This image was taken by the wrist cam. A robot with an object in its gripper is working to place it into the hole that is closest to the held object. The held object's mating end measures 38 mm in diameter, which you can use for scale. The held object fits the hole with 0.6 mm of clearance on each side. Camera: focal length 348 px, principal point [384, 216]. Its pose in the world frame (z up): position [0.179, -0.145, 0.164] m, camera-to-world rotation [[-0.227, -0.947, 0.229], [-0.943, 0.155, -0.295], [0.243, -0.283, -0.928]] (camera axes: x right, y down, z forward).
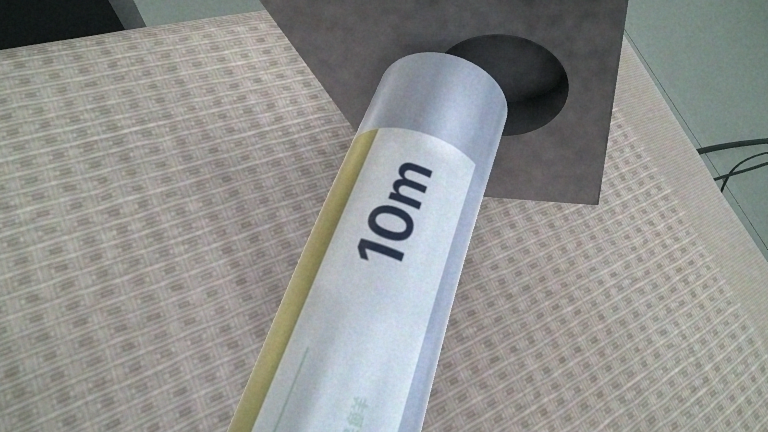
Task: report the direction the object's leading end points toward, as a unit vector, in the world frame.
[0.83, -0.55, 0.00]
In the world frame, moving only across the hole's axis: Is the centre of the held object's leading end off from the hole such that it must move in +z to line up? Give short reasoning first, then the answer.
Move right ≈ 13.9 mm, along [-0.52, -0.81, 0.27]
Move away from the camera ≈ -0.5 mm, along [-0.15, -0.23, -0.96]
z: 13.9 × 0.27 + -0.5 × -0.96 = 4.2 mm
Answer: yes
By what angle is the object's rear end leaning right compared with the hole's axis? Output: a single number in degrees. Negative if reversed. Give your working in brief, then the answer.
Leading end at [441, 103]
50 mm back along its center line: [385, 260]
If it were straight, that would be at [388, 261]
The difference has a component of 3.1 px left
At about 4.12 px/mm, that's 3.1 / 4.12 = 0.8 mm
Its rear end leans asin(0.8 / 50) = 1° that way, so its leading end points right
Answer: -1
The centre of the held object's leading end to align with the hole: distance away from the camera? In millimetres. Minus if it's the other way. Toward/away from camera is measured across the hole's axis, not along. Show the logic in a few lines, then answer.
Leading end at [441, 103], hole at [494, 93]
Gap along the axis ≈ 8.0 mm
Pushed straight in, it lands at [448, 83]
Its miss has a component of 1.2 px away from the camera
Scale that way ≈ 2.51 px/mm
Offset = 1.2 / 2.51 = 0.5 mm
Answer: -0.5
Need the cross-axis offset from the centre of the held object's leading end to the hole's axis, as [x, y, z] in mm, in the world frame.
[-7.1, -11.1, 4.2]
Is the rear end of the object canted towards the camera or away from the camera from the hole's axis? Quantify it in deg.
0°
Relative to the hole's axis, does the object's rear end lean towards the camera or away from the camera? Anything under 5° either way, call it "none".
none
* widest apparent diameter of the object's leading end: 130 px
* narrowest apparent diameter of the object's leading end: 92 px
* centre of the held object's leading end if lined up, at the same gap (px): [488, 114]
